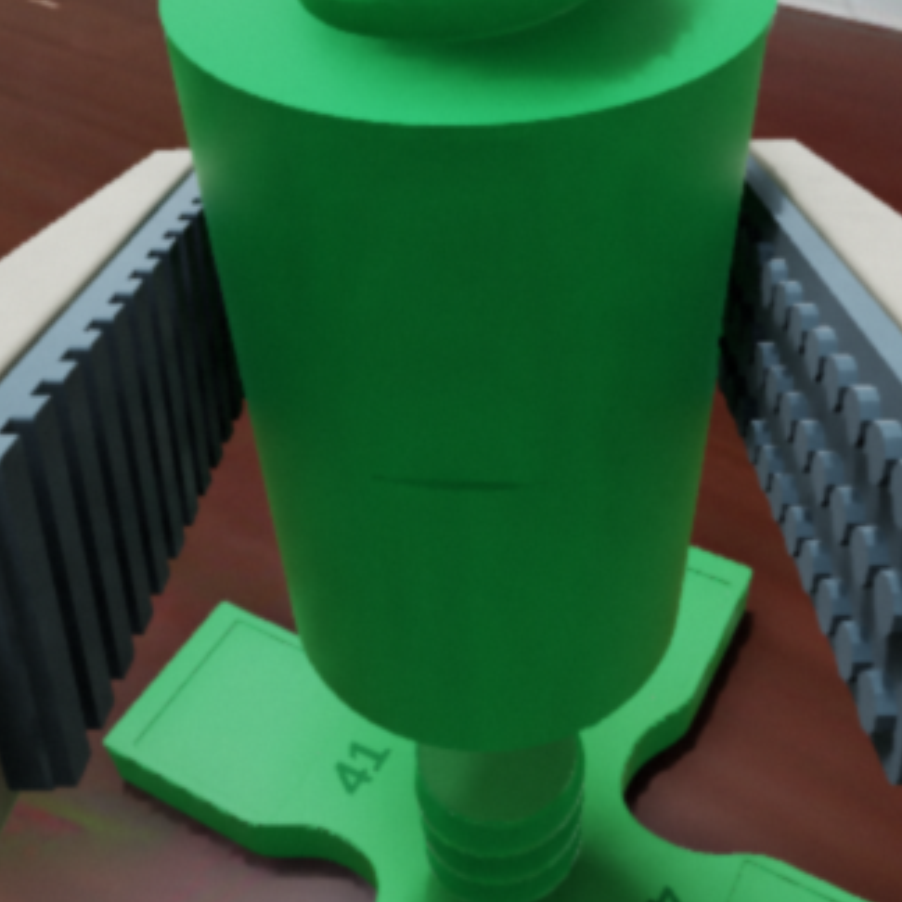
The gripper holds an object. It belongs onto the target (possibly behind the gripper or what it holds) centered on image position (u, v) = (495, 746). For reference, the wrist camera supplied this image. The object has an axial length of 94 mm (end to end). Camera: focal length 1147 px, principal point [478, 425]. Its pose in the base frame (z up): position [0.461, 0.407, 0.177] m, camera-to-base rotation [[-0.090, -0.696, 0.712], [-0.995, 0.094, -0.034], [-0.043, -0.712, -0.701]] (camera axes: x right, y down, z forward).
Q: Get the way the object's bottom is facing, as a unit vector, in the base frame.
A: [-0.01, 0.02, -1.00]

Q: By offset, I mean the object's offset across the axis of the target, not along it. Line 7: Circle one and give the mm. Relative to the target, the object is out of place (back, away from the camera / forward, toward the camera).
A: Forward, toward the camera, 1.9 mm

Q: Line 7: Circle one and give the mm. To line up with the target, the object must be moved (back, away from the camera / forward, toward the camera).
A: Back, away from the camera, 1.9 mm

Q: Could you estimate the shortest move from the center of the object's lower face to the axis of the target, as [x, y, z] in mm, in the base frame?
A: [1.9, 0.1, 0.0]

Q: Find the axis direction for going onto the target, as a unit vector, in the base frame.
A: [0.00, 0.00, -1.00]

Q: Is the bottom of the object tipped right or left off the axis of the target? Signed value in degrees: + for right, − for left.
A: -1.2

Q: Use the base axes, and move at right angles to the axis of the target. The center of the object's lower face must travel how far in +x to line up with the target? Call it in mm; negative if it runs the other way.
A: 1.9

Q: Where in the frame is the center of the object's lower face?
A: [485, 579]

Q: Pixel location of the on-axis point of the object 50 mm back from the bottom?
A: [474, 184]

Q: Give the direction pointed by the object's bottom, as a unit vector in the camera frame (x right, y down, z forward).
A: [0.02, 0.72, 0.69]

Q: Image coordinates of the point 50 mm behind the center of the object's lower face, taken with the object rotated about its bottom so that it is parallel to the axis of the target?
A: [461, 188]

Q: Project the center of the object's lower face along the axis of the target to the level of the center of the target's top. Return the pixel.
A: [497, 759]

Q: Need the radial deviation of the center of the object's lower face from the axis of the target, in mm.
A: 1.9 mm
